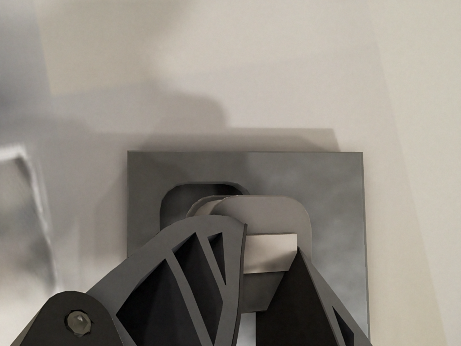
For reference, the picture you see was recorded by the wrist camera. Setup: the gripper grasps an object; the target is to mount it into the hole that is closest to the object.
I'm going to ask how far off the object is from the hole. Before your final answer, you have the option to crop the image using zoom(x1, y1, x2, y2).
zoom(100, 100, 340, 340)
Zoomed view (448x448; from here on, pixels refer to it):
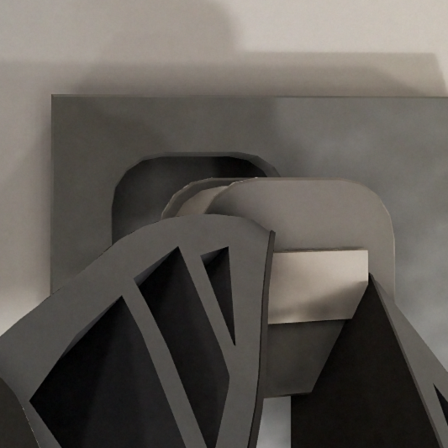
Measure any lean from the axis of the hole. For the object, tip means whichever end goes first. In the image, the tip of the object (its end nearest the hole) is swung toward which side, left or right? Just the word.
left
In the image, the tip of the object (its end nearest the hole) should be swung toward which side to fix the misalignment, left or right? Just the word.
right
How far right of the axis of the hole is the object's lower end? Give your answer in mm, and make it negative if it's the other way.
4.3
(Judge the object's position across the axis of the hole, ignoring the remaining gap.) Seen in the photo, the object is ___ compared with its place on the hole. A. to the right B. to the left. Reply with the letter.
A
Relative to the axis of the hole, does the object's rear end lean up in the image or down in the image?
down
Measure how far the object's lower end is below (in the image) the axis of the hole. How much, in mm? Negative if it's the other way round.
3.3
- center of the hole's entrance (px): (202, 241)
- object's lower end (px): (246, 269)
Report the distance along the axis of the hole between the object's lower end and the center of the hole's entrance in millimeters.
Hard to tell when looking along the axis: about 15 to 31 mm. A look from the side would settle it.
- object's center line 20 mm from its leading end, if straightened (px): (270, 280)
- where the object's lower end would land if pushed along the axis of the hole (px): (226, 260)
